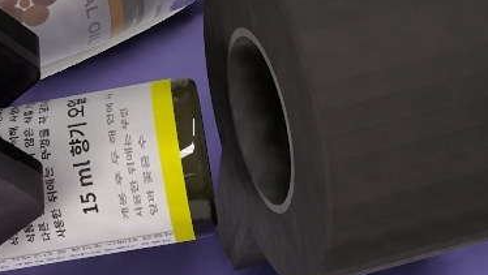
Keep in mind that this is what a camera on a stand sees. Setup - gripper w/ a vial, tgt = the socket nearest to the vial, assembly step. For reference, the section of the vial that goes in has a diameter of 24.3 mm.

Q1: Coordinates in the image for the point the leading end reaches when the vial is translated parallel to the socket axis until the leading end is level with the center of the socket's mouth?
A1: (259, 142)
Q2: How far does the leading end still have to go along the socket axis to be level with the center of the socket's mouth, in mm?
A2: 8.1 mm
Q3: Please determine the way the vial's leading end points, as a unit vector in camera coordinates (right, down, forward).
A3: [0.98, -0.15, -0.08]
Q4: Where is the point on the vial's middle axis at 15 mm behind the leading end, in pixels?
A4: (107, 171)
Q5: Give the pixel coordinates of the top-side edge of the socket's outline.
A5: (238, 36)
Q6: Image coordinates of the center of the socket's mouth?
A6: (258, 121)
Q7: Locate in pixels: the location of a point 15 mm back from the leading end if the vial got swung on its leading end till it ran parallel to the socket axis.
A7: (110, 179)
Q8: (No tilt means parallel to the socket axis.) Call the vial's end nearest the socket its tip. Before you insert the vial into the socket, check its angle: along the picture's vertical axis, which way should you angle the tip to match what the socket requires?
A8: Up
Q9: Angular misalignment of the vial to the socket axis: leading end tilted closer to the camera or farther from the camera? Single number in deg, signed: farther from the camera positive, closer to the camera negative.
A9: -14
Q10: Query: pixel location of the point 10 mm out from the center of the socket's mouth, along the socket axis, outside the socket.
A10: (194, 137)
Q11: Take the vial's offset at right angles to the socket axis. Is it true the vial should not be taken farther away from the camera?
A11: Yes
